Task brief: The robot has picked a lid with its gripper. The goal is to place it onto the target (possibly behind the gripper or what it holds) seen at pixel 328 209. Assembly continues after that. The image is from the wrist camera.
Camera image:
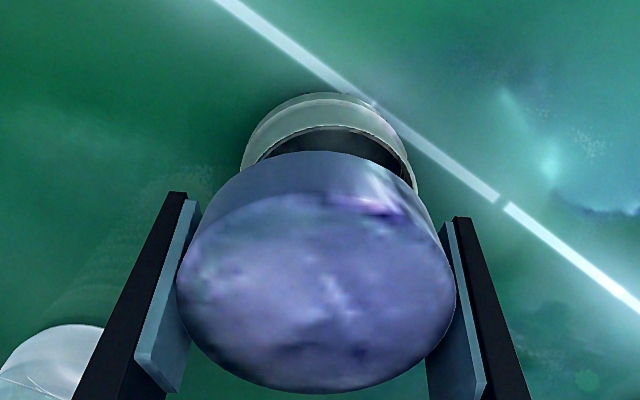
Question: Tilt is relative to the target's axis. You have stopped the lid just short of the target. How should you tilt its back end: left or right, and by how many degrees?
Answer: Right, 4°
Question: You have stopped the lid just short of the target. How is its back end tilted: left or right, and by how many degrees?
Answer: Left, 4°
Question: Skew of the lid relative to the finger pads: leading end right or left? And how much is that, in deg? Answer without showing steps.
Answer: 0 degrees
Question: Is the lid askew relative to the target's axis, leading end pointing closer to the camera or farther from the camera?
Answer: Closer
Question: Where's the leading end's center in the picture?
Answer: [316, 257]
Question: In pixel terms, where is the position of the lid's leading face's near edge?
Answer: [302, 150]
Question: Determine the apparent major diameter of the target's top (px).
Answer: 181
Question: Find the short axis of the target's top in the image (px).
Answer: 157
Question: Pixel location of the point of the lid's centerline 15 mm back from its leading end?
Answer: [315, 299]
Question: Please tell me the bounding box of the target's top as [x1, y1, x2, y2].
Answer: [238, 121, 417, 280]
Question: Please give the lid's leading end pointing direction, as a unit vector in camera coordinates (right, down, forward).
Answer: [0.01, -0.54, 0.84]
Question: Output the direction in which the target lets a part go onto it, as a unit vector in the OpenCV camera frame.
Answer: [-0.05, -0.46, 0.88]
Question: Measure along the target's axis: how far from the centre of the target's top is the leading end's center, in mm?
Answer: 25.4 mm
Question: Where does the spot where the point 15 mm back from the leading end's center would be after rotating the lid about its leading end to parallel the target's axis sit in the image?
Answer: [319, 295]
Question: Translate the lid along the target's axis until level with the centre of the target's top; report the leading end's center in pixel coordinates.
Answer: [313, 210]
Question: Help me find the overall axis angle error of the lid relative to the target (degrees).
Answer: 6
